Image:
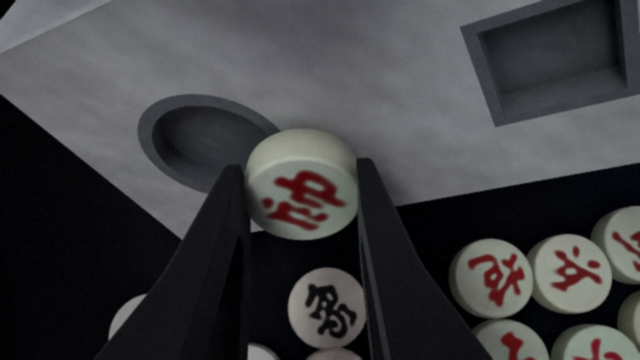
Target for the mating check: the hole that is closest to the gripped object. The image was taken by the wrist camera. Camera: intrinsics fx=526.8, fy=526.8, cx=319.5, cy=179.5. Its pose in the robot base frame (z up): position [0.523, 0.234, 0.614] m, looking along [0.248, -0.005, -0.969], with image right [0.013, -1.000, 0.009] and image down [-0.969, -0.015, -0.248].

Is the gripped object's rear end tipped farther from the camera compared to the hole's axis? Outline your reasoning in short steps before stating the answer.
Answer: Leading end at (302,171)
10 mm back along its center line: (302,201)
If it were straight, that would be at (296,206)
The difference has a component of 5.0 px closer to the camera
At about 2.55 px/mm, that's 5.0 / 2.55 = 2.0 mm
Its rear end leans asin(2.0 / 10) = 12° that way, so its leading end points farther from the camera
=> No
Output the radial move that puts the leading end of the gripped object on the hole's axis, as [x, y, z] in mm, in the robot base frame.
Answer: [2.4, 21.4, -0.7]
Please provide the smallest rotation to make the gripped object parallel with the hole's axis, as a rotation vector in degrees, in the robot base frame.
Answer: [-4, -10, -6]
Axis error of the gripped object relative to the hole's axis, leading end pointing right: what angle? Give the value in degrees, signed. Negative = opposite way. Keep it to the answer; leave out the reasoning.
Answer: -5
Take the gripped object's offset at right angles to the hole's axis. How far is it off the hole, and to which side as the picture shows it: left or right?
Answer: 21.0 mm to the right
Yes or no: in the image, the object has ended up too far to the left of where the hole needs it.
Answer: No
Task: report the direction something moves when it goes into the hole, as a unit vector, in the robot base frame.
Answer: [0.92, -0.11, -0.39]
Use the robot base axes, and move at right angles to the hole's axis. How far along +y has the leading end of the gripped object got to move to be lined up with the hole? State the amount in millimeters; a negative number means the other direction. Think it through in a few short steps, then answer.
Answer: Move right ≈ -21.0 mm, along [-0.19, -0.97, -0.17]
Move farther from the camera ≈ 4.6 mm, along [-0.35, 0.23, -0.91]
y: -21.0 × -0.97 + 4.6 × 0.23 = 21.4 mm
=> 21.4
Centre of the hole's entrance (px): (216,152)
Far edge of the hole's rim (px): (211,187)
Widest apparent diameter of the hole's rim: 132 px
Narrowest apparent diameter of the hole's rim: 79 px
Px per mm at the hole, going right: 4.2
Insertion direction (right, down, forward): [0.12, -0.79, 0.60]
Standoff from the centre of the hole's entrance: 2.9 mm
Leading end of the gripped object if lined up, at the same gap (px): (213,161)
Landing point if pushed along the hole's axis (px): (304,162)
